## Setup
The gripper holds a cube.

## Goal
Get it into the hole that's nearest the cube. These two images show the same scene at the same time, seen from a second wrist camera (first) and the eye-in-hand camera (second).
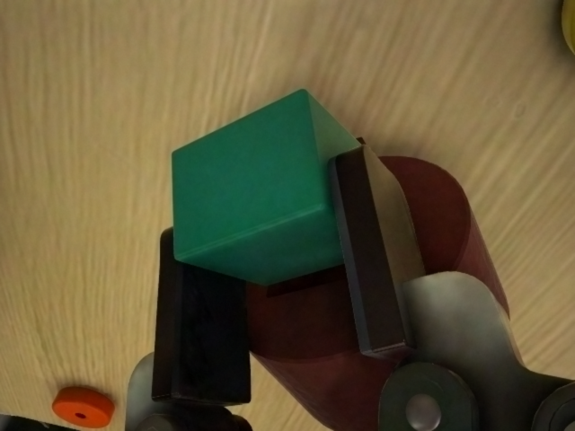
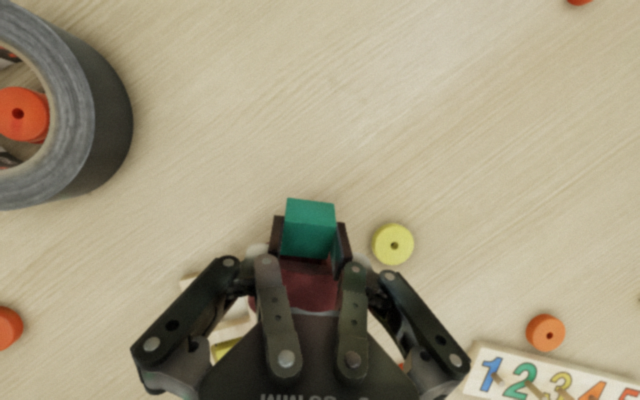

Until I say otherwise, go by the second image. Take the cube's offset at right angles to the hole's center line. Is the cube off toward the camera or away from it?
toward

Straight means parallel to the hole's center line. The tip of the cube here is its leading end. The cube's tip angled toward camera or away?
away

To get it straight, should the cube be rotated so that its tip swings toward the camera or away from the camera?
Toward the camera

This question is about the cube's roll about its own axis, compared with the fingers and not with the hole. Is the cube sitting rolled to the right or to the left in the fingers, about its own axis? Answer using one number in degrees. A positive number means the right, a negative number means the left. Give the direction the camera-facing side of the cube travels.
-1
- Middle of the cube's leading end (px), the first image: (317, 221)
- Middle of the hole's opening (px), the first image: (333, 242)
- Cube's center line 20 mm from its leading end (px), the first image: (271, 195)
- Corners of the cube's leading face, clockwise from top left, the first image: (255, 197), (371, 152), (393, 251), (264, 287)
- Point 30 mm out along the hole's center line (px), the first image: (273, 151)
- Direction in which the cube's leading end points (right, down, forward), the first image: [0.52, 0.28, 0.80]
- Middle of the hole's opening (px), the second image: (301, 255)
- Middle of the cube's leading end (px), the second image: (303, 244)
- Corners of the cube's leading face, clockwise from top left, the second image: (282, 230), (325, 235), (327, 260), (279, 255)
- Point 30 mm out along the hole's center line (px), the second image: (309, 216)
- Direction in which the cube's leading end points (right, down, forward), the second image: [-0.18, 0.79, 0.59]
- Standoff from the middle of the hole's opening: 8.6 mm
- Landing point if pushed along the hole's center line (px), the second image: (301, 256)
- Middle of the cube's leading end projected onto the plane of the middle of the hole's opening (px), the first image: (332, 244)
